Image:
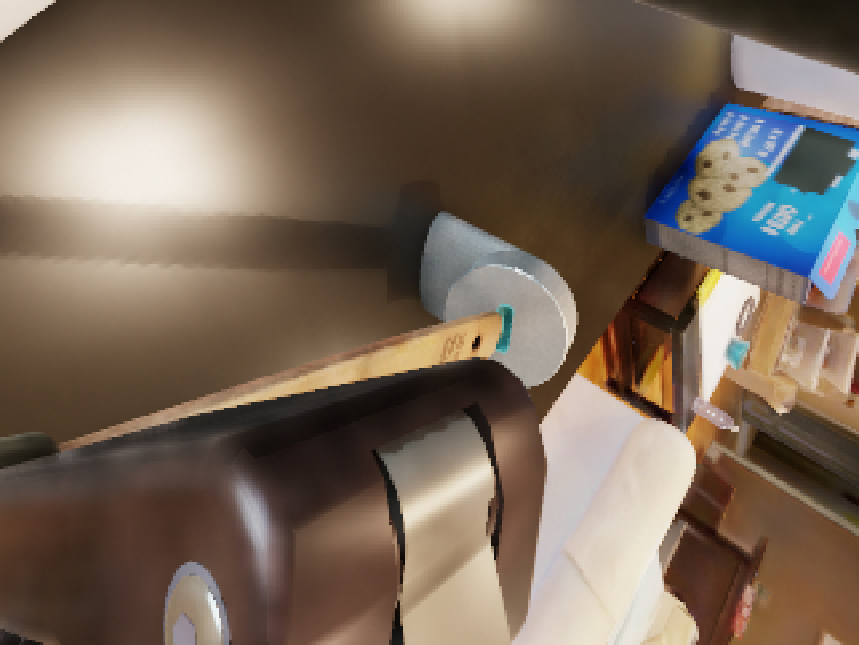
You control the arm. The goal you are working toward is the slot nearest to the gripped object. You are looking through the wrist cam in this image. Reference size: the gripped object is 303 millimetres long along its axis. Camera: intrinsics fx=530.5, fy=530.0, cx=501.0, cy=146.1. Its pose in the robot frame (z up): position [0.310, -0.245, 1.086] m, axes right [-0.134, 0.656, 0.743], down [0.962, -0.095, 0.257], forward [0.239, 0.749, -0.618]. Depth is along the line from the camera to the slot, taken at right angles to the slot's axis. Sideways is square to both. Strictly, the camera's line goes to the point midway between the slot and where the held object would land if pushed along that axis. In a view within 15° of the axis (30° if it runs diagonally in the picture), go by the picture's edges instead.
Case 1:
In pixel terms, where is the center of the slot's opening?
[502, 328]
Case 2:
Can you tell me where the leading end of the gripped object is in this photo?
[493, 332]
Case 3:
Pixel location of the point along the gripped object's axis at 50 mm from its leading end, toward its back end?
[428, 356]
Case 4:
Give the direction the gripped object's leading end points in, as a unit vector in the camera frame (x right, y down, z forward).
[0.48, 0.12, 0.87]
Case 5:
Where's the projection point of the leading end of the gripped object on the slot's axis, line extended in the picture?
[501, 330]
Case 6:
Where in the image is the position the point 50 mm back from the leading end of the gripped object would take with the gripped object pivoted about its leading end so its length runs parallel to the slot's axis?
[445, 399]
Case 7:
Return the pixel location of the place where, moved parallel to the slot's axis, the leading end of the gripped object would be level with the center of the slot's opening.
[495, 330]
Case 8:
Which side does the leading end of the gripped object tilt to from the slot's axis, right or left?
Right
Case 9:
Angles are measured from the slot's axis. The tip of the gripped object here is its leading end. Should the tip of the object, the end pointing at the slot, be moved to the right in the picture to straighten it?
No
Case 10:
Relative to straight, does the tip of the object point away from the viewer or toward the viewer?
away
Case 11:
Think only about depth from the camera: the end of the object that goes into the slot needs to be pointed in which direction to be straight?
Toward the camera
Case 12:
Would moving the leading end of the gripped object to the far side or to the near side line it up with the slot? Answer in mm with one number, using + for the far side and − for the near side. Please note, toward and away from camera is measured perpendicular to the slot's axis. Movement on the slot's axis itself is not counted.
-3
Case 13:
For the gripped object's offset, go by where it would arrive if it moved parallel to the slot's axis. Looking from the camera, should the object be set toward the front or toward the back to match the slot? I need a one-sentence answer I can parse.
It should be set toward the front.
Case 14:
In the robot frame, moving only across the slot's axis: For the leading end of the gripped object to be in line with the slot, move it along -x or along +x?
-x
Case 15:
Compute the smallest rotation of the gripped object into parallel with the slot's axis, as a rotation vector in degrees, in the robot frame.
[-12, 5, 14]
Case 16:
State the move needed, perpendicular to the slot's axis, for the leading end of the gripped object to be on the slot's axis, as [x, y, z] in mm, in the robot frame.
[-2.2, 1.2, 3.1]
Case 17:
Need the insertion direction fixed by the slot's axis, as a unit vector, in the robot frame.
[0.00, 0.93, -0.36]
